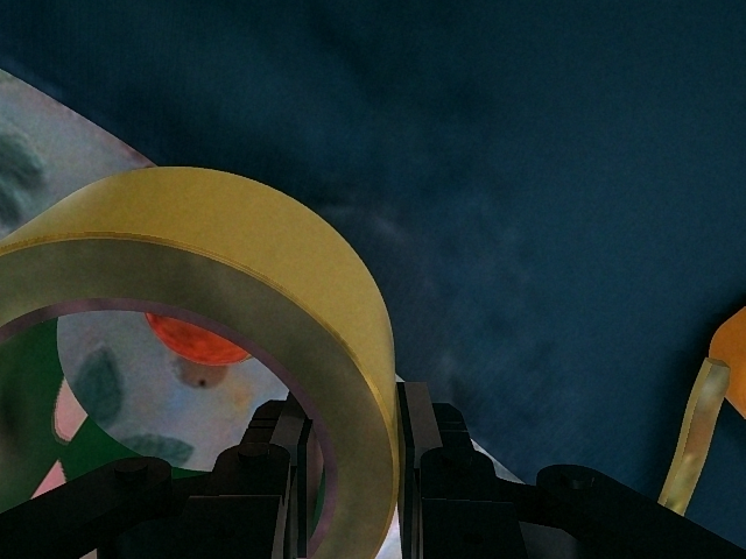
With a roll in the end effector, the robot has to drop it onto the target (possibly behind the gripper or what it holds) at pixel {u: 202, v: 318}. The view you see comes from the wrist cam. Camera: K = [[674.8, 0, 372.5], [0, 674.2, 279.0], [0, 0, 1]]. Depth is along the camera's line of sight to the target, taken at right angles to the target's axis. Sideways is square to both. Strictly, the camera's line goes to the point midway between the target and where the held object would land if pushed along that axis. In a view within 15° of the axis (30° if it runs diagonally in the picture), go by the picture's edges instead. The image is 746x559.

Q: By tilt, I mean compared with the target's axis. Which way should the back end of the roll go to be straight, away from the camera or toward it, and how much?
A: Toward the camera, 3 degrees.
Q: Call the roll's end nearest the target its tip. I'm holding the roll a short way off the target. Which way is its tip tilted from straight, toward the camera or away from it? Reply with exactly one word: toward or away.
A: toward
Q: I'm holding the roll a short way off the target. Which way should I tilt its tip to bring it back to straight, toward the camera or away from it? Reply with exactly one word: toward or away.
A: away
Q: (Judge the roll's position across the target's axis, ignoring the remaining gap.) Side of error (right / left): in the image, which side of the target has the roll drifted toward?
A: Right
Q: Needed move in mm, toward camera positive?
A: 1.9 mm
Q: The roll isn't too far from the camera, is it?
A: Yes, it is.
